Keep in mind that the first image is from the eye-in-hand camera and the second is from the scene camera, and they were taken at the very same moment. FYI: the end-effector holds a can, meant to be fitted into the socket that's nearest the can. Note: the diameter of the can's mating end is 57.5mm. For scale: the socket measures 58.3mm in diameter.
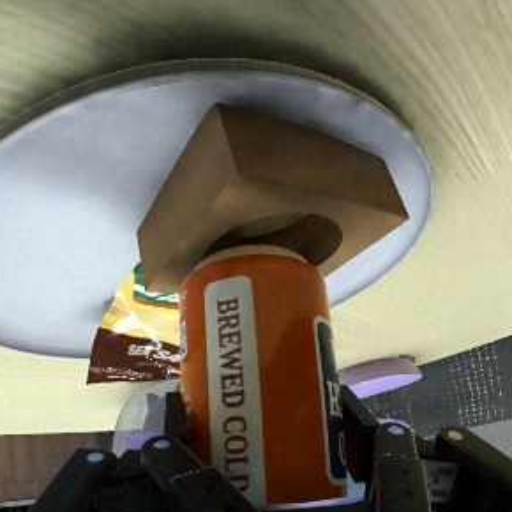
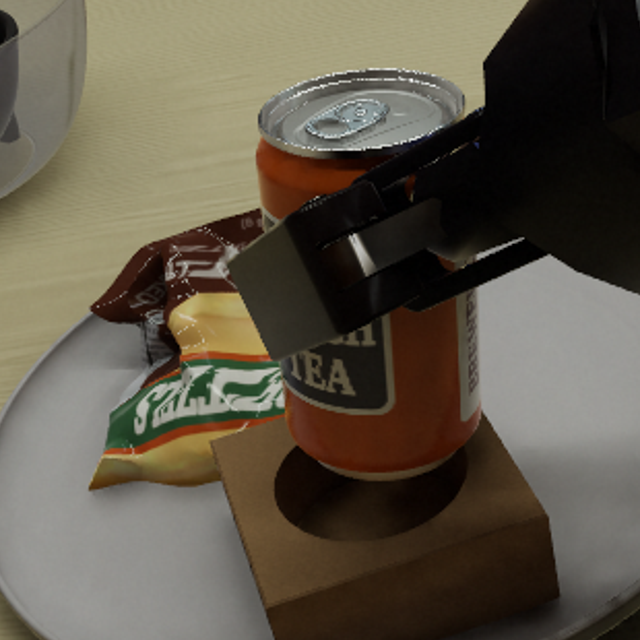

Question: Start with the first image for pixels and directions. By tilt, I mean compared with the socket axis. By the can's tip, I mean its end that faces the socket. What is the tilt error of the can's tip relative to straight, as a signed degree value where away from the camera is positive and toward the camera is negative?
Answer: +3°
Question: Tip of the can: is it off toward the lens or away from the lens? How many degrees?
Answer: Away from the lens, 3°
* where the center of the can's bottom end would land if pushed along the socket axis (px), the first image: (247, 260)
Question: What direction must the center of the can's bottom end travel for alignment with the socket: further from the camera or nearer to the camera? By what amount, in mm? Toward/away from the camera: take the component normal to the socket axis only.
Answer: 0.2 mm nearer
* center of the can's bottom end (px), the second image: (384, 435)
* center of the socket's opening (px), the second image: (369, 473)
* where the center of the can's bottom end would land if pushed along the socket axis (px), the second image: (388, 451)
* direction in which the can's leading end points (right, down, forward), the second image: [0.13, 0.83, 0.54]
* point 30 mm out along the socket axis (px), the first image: (291, 323)
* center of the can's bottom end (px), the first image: (250, 273)
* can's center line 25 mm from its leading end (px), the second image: (379, 365)
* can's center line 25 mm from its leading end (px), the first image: (256, 332)
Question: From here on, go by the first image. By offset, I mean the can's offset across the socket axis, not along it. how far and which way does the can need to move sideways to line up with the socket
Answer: 10.7 mm right
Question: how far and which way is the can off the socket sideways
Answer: 10.7 mm left
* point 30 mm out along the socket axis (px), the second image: (350, 394)
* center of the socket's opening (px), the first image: (273, 253)
